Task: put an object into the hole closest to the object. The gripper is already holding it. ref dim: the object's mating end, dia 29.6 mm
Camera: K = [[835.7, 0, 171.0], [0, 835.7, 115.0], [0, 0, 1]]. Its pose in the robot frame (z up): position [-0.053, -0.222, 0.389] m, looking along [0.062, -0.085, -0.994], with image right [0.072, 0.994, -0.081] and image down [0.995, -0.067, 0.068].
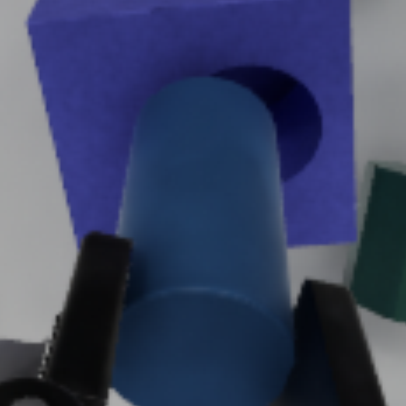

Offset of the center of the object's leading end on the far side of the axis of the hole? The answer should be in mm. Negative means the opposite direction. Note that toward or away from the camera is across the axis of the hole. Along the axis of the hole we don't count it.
-1.0
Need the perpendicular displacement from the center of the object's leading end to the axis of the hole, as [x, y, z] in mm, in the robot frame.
[1.3, 9.3, -0.6]
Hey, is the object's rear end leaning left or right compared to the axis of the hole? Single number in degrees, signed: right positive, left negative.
-1
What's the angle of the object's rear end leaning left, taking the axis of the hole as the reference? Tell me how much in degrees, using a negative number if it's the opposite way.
1
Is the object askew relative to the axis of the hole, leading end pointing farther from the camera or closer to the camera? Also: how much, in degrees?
closer, 3°
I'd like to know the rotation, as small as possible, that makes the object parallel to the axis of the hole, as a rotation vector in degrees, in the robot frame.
[-1, -3, 0]
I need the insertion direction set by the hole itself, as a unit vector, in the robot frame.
[-0.43, 0.00, -0.90]
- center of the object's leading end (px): (204, 136)
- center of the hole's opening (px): (249, 130)
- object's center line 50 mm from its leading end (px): (198, 313)
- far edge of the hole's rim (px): (250, 190)
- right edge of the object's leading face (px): (276, 135)
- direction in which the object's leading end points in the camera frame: [0.05, -0.54, 0.84]
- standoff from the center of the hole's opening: 3.8 mm
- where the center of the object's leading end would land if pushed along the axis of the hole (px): (204, 127)
